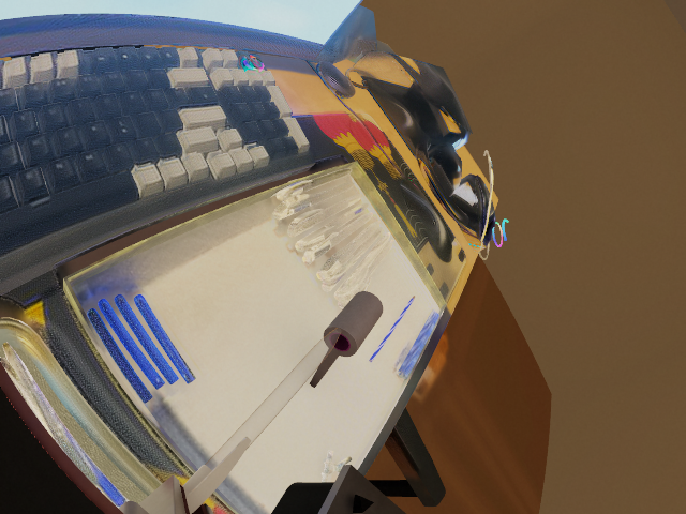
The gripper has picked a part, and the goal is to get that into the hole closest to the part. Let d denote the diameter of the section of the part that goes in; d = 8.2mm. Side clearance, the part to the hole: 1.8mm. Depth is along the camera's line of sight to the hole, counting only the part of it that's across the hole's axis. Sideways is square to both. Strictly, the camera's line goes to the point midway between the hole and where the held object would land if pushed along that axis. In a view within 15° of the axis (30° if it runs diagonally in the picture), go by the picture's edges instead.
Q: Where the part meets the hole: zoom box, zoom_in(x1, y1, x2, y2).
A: zoom_in(290, 260, 400, 370)
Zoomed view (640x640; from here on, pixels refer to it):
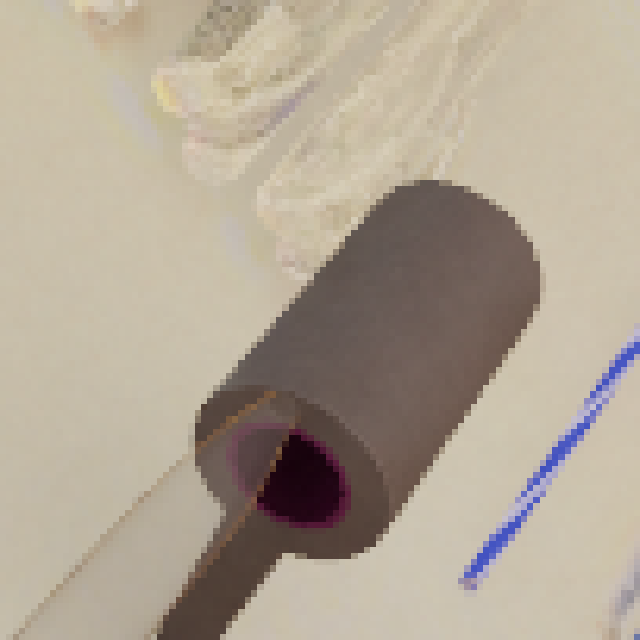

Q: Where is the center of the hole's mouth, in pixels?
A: [288, 476]

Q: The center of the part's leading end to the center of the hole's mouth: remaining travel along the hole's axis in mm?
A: 1.9 mm

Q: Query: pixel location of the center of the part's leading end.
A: [283, 405]

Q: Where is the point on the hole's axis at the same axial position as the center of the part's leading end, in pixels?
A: [279, 487]

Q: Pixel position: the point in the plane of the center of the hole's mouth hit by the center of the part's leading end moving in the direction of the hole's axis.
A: [292, 394]

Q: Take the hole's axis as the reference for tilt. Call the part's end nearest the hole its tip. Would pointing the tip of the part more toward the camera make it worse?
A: Yes

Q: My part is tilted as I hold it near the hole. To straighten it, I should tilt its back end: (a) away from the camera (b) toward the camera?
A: b

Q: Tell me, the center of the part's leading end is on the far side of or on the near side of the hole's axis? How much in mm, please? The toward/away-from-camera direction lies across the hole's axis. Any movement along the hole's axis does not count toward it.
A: near side, 9.9 mm

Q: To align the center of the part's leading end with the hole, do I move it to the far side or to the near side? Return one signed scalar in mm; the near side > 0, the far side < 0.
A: -9.9

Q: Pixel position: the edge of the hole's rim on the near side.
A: [313, 444]

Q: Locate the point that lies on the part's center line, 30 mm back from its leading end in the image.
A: [100, 615]
